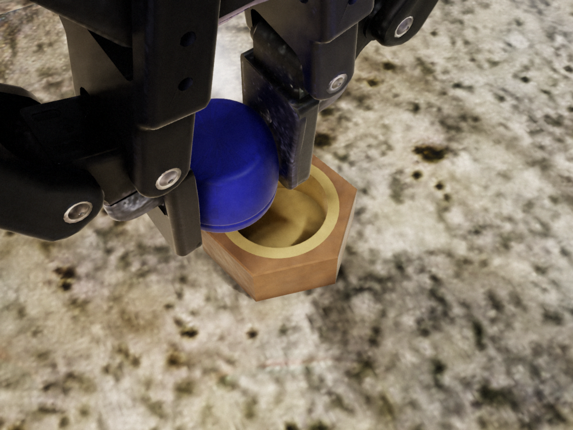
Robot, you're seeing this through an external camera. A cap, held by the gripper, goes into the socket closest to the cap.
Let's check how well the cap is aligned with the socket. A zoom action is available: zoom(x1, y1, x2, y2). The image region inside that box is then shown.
zoom(90, 90, 430, 430)
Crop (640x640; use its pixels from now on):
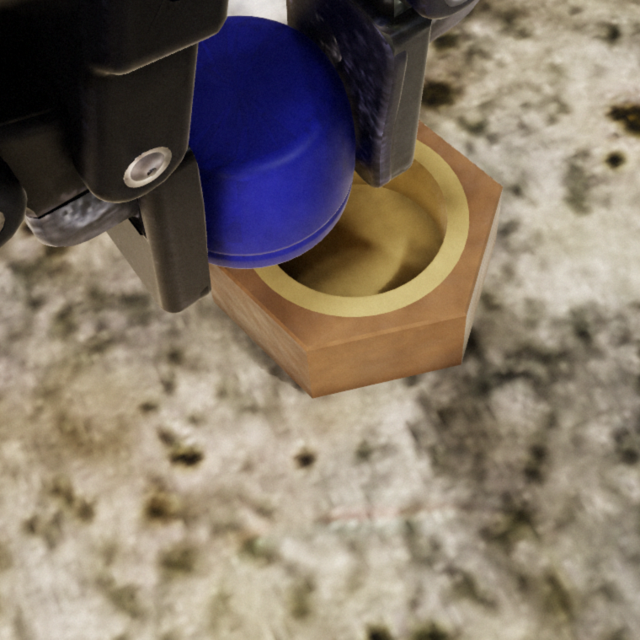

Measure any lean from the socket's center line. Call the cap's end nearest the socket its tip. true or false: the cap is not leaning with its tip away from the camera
false

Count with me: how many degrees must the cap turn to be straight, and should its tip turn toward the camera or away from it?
4 degrees, toward the camera.
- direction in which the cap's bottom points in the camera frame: [-0.04, 0.49, 0.87]

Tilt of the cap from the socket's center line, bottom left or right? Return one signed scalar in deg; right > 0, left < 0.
-2

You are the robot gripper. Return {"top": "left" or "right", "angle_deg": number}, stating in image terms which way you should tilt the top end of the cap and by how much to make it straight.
{"top": "left", "angle_deg": 2}
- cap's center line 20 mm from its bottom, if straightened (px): x=233, y=95
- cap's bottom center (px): x=248, y=182
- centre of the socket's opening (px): x=354, y=216
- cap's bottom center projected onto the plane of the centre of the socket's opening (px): x=266, y=288
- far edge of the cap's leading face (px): x=242, y=99
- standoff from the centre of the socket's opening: 31 mm
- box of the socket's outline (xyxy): [261, 141, 447, 297]
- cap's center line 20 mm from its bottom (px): x=240, y=103
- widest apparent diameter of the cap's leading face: 204 px
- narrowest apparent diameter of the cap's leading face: 172 px

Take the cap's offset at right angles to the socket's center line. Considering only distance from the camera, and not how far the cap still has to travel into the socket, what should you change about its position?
Move it farther from the camera
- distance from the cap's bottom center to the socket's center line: 21 mm
